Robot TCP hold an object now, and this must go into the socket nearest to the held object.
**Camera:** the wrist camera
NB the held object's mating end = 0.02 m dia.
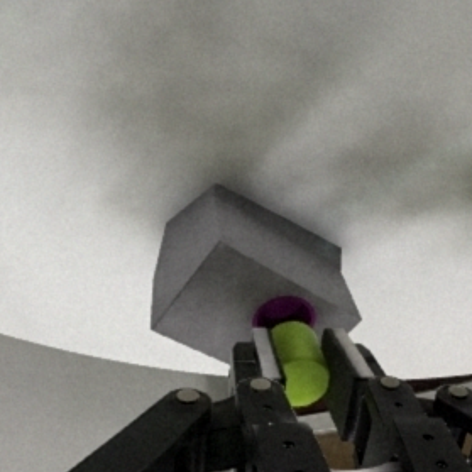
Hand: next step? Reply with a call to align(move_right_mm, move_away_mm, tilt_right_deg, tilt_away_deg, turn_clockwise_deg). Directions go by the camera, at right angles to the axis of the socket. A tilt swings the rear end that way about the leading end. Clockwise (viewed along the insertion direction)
align(0.0, 1.9, -1, 11, 0)
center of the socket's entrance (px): [284, 321]
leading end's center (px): [290, 344]
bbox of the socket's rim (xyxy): [256, 299, 311, 341]
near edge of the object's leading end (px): [284, 321]
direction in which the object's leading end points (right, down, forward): [0.00, -0.42, 0.91]
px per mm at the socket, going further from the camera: 1.9
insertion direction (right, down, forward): [-0.03, -0.59, 0.81]
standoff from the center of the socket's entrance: 15 mm
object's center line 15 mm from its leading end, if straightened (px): [298, 375]
